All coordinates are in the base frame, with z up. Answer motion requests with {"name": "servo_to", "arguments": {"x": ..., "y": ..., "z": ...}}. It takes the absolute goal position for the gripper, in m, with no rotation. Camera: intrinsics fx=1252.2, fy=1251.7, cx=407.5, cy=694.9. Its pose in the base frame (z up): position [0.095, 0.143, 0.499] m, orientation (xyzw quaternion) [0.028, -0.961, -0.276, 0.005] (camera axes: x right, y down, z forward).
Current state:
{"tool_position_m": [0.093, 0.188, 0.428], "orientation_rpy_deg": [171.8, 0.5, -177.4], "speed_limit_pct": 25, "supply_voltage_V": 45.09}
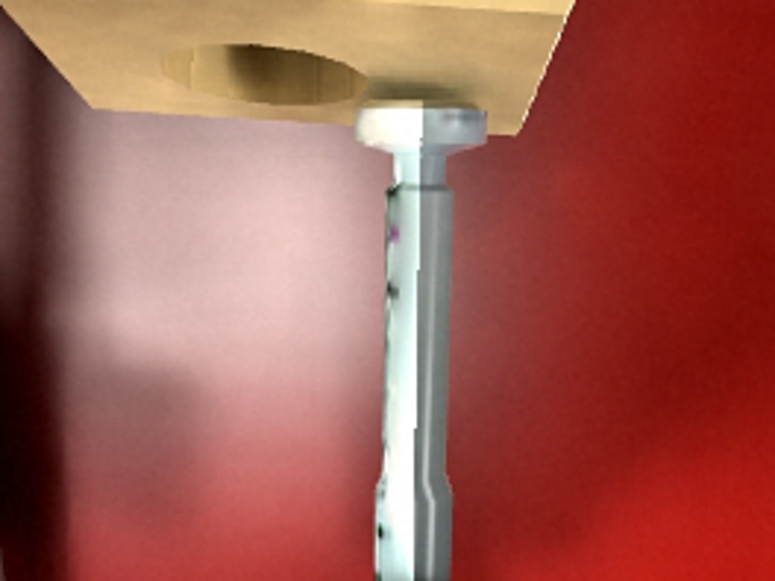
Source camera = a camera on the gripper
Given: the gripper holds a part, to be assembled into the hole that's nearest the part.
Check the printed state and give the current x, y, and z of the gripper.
[0.093, 0.188, 0.428]
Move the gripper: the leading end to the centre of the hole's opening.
{"name": "servo_to", "arguments": {"x": 0.101, "y": 0.187, "z": 0.428}}
